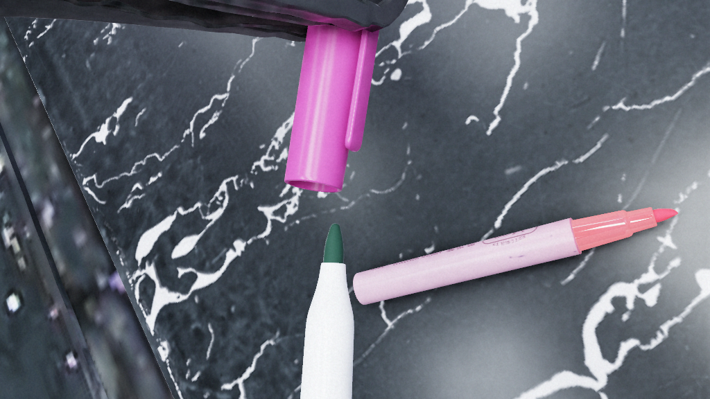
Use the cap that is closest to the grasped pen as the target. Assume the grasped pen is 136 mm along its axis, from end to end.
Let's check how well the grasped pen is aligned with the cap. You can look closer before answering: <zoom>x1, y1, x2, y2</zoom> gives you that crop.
<zoom>170, 99, 470, 399</zoom>
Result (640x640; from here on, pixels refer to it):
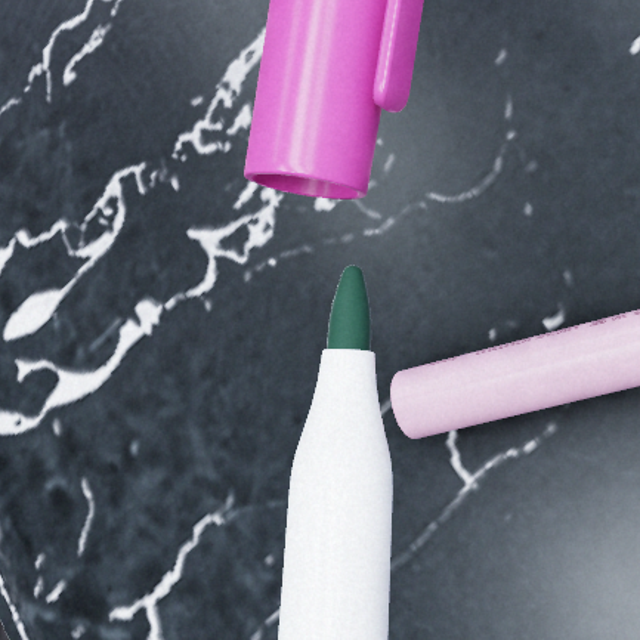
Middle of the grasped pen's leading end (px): (353, 265)
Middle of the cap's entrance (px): (305, 186)
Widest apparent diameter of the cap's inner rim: 107 px
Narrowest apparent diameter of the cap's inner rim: 17 px
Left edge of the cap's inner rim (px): (251, 177)
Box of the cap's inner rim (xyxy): [252, 174, 358, 197]
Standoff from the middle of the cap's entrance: 7 mm
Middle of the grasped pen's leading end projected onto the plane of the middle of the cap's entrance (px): (366, 178)
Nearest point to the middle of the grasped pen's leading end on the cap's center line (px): (292, 267)
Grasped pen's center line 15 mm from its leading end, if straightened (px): (324, 453)
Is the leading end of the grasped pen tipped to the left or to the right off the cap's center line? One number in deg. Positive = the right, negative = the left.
-5.5
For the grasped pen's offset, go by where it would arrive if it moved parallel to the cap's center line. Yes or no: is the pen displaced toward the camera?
Yes
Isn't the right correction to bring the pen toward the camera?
No
